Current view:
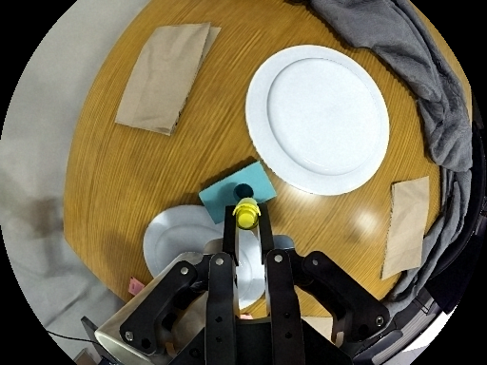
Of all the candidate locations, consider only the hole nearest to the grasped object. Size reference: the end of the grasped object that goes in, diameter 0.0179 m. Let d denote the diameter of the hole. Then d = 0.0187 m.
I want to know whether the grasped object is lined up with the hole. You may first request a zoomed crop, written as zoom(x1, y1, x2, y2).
zoom(200, 160, 300, 260)
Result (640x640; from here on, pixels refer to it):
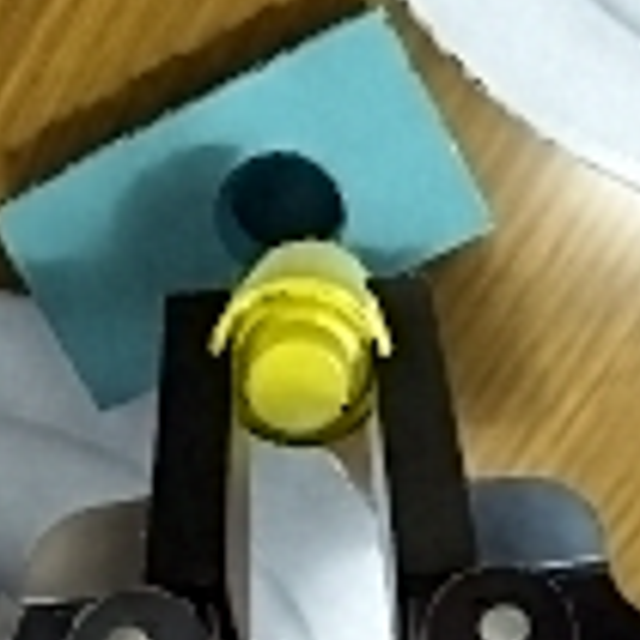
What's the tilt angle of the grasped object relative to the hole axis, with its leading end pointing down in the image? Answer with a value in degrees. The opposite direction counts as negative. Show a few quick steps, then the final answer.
Leading end at (309, 301)
20 mm back along its center line: (300, 361)
If it were straight, that would be at (297, 358)
The difference has a component of 3.2 px down in the image
At about 9.3 px/mm, that's 3.2 / 9.3 = 0.3 mm
Its back end leans asin(0.3 / 20) = 1° that way, so its leading end points up in the image
=> -1
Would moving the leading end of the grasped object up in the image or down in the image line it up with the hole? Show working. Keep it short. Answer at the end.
Leading end at (309, 301), hole at (279, 215)
Gap along the axis ≈ 28.4 mm
Pushed straight in, it lands at (321, 245)
Its miss has a component of 29.0 px down in the image
Scale that way ≈ 6.78 px/mm
Offset = 29.0 / 6.78 = 4.3 mm
=> up
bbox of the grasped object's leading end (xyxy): [244, 239, 375, 362]
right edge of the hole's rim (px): (345, 217)
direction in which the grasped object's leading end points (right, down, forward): [0.07, -0.16, 0.98]
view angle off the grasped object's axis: 18 deg
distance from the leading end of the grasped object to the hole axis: 7.4 mm
